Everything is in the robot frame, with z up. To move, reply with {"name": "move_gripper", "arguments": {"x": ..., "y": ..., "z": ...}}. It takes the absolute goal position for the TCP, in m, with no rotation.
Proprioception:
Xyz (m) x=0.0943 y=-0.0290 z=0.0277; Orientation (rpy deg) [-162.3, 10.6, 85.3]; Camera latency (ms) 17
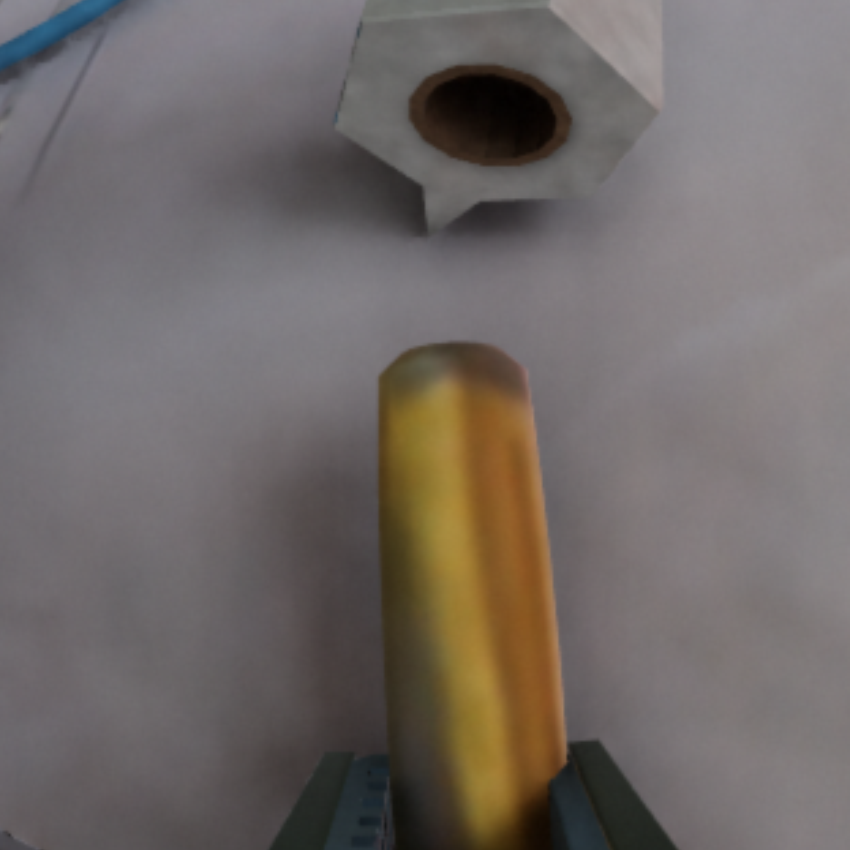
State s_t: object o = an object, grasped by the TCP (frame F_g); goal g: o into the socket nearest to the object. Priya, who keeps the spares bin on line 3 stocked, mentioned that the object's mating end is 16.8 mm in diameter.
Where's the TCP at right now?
x=0.0943 y=-0.0290 z=0.0277
